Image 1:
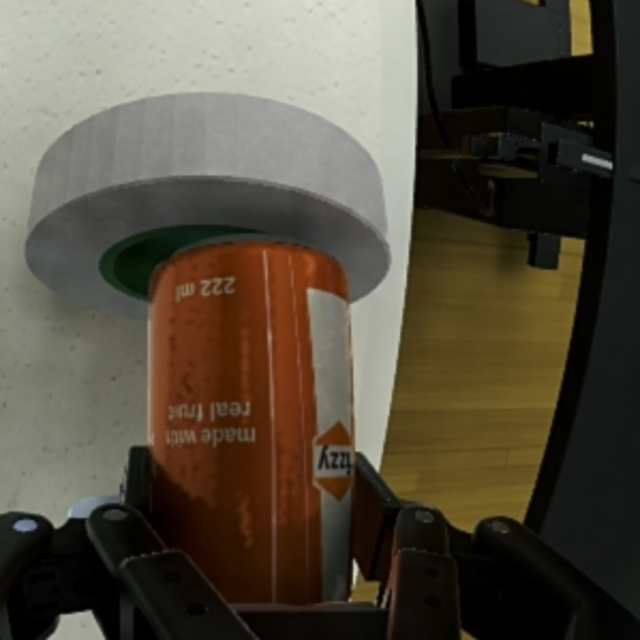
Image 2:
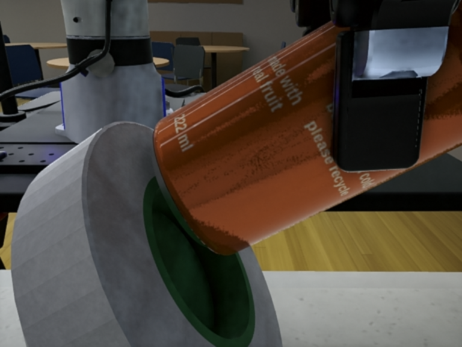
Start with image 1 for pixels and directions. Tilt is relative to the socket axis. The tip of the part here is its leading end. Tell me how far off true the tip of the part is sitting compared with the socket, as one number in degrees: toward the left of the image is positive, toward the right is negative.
1.6°
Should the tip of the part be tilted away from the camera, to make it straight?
Yes
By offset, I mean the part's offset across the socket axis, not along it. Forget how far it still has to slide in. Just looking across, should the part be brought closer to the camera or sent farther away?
farther away
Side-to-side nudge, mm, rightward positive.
-12.5 mm
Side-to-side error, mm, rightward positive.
12.5 mm
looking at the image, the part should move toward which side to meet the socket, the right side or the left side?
the left side
